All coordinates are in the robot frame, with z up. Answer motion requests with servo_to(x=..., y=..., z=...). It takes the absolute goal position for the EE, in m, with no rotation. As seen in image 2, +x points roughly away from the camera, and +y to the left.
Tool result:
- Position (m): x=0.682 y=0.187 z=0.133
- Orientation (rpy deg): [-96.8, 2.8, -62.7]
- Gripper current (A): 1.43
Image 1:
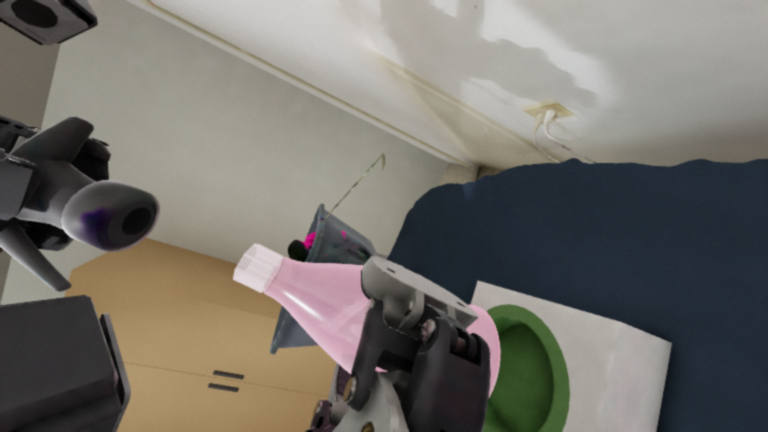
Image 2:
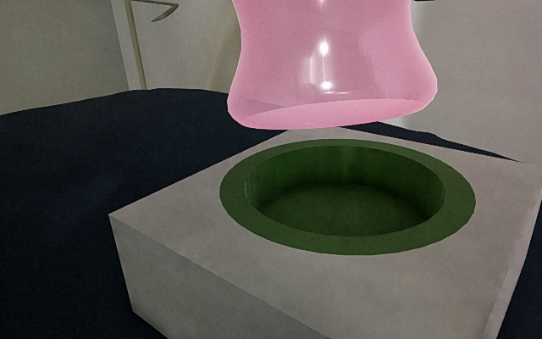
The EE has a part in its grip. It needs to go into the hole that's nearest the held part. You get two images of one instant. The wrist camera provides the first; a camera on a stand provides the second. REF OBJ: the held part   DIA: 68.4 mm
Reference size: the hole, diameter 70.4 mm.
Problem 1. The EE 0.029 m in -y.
servo_to(x=0.682, y=0.158, z=0.133)
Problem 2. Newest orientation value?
[-96.8, 2.8, -62.7]
